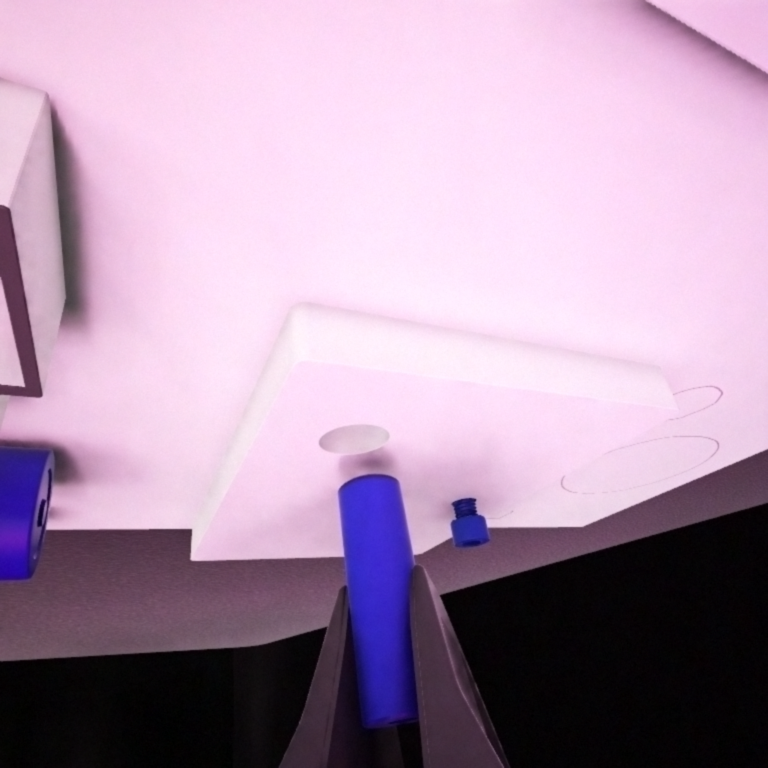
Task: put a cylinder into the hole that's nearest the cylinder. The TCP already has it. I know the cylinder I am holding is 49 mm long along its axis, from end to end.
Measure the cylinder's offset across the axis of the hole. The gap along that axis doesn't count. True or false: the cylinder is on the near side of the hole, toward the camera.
False

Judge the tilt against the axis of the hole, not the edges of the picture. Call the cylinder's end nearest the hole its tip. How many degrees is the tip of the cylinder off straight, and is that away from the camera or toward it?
8°, away from the camera

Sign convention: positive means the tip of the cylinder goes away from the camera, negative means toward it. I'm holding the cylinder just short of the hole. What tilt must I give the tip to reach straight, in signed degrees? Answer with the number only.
-8

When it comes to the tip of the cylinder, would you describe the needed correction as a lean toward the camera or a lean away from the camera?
Toward

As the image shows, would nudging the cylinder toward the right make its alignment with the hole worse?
Yes

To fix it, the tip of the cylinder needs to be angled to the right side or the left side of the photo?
It needs to be angled to the right side.
